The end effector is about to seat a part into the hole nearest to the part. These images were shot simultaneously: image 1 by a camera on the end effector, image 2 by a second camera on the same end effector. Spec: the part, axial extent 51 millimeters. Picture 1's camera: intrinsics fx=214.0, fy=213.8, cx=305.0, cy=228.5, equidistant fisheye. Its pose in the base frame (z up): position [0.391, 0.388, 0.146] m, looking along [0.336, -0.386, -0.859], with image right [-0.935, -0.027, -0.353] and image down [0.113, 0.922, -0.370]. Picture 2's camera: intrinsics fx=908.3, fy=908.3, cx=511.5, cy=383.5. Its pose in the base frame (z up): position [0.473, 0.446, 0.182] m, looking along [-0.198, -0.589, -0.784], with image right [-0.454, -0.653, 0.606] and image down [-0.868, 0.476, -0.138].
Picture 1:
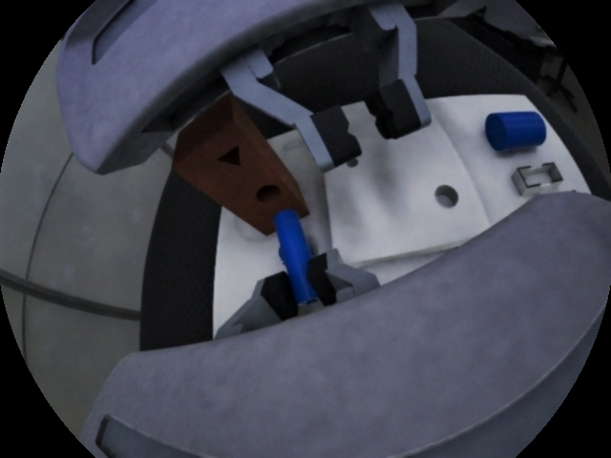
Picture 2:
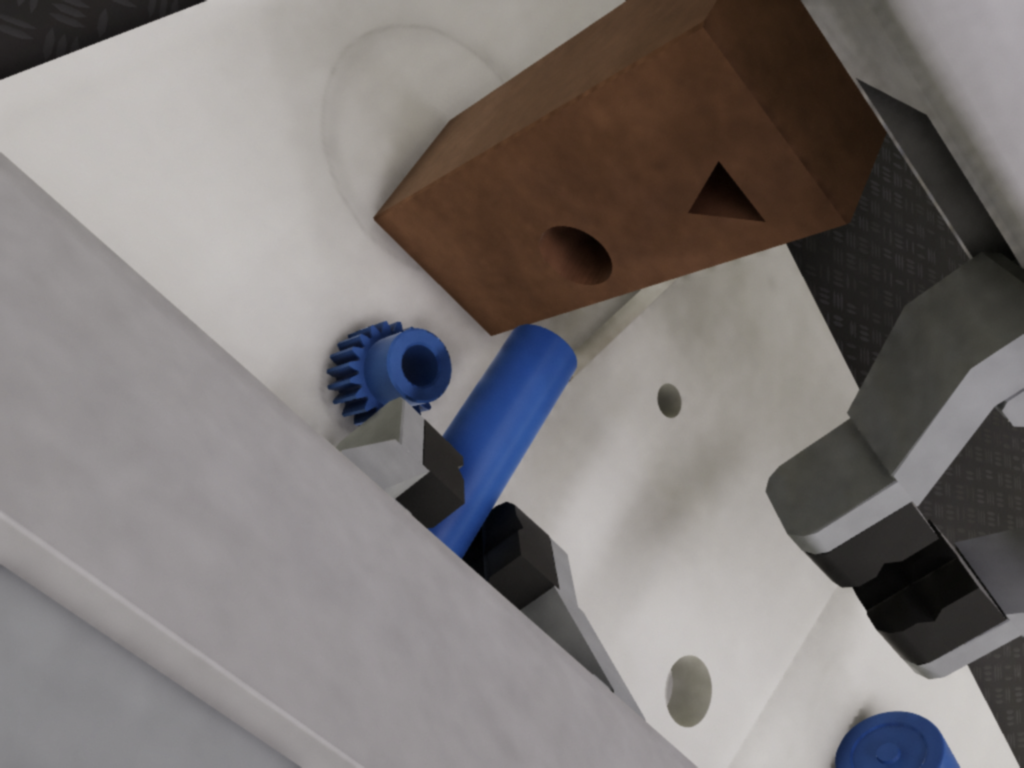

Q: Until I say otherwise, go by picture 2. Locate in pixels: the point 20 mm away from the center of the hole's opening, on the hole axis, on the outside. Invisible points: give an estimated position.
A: [531, 328]
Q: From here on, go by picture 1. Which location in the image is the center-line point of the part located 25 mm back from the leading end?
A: [297, 255]
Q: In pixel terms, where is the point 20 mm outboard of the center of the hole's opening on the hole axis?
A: [275, 219]
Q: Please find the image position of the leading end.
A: [285, 216]
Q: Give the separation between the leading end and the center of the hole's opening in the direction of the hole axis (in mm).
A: 20
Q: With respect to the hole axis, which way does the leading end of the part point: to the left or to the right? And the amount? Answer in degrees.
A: 1° right
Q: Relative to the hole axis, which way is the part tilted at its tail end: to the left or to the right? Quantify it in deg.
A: 1° left
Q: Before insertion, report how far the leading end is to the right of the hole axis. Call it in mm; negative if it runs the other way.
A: +6
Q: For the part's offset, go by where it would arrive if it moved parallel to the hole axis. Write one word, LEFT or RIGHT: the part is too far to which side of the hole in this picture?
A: RIGHT
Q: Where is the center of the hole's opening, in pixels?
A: [268, 194]
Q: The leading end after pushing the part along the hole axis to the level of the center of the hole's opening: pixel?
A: [277, 191]
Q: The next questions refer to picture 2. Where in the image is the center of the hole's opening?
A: [575, 256]
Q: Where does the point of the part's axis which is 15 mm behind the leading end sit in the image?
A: [508, 406]
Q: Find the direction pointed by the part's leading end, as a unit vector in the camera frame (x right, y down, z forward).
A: [0.47, -0.74, 0.48]
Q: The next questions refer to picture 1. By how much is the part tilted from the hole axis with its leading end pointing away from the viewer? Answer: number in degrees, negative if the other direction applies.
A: -1
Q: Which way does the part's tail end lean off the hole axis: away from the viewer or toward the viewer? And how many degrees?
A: 1° away
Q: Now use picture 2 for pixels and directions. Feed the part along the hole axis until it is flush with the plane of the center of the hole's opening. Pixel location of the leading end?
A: [587, 277]
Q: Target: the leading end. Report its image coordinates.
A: [545, 348]
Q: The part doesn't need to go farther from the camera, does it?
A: No, it doesn't.
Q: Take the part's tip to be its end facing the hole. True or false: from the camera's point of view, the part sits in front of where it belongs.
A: False
